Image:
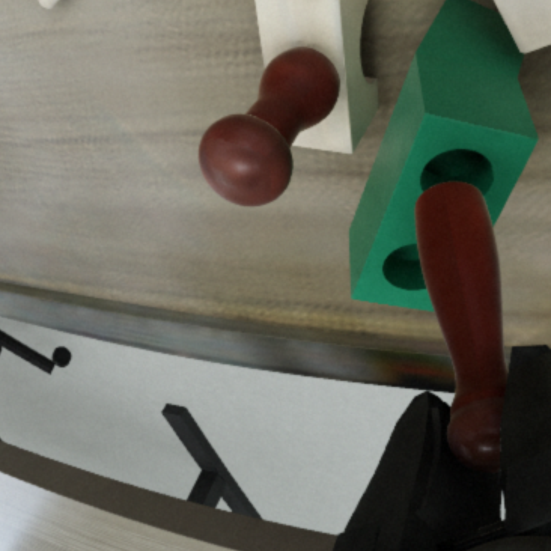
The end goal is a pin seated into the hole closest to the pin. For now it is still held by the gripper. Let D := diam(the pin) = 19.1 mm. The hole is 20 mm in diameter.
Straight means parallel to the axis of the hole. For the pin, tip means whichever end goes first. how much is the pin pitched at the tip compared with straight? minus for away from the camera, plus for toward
+7.1°
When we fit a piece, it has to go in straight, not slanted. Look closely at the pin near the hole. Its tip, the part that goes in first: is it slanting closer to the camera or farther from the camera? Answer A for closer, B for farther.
A
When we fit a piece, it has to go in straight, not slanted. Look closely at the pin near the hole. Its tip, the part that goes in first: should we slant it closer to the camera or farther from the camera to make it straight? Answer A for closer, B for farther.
B
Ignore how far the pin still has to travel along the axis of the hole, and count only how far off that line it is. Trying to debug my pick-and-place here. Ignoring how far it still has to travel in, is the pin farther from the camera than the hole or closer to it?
Closer
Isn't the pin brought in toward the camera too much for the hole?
Yes
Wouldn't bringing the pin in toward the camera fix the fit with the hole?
No
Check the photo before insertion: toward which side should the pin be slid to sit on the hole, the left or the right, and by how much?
The right, 3 mm
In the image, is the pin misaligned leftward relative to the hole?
Yes
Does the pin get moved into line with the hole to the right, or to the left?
right
